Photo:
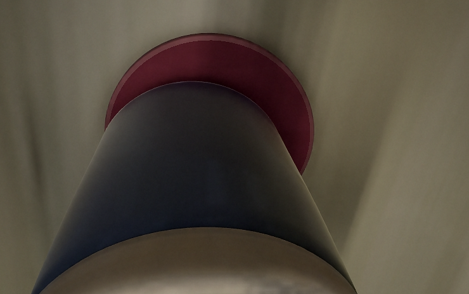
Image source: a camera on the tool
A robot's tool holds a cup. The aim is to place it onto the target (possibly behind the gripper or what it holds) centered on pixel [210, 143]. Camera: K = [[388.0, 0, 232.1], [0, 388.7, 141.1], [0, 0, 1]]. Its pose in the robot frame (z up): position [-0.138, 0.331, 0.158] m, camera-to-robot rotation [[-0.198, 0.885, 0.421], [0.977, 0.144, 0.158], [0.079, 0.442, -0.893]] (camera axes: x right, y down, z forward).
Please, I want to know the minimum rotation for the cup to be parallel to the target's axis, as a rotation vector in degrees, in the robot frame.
[1, 1, 0]
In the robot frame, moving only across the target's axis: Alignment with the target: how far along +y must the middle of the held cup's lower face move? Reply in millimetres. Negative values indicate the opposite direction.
+6.0
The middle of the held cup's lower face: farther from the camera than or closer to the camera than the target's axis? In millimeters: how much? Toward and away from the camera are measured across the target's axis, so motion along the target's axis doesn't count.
Farther, 9.3 mm
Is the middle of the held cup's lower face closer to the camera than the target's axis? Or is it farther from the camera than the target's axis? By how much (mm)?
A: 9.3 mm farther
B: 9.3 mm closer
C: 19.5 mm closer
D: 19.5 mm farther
A
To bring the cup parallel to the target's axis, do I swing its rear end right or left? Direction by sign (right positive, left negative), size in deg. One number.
-1
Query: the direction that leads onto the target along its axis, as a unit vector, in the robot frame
[0.00, 0.00, -1.00]
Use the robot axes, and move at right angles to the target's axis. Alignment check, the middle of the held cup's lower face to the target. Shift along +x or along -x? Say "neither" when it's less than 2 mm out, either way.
-x
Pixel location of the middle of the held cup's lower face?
(193, 172)
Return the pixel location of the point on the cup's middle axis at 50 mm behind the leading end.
(194, 252)
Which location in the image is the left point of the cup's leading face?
(95, 175)
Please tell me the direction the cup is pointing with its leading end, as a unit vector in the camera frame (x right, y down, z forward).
[-0.10, -0.43, 0.90]
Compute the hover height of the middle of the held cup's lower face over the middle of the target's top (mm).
9.2 mm
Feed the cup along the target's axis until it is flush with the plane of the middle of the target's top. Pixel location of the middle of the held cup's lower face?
(193, 162)
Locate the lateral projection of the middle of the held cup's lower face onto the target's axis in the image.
(211, 153)
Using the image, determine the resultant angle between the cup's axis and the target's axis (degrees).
1°
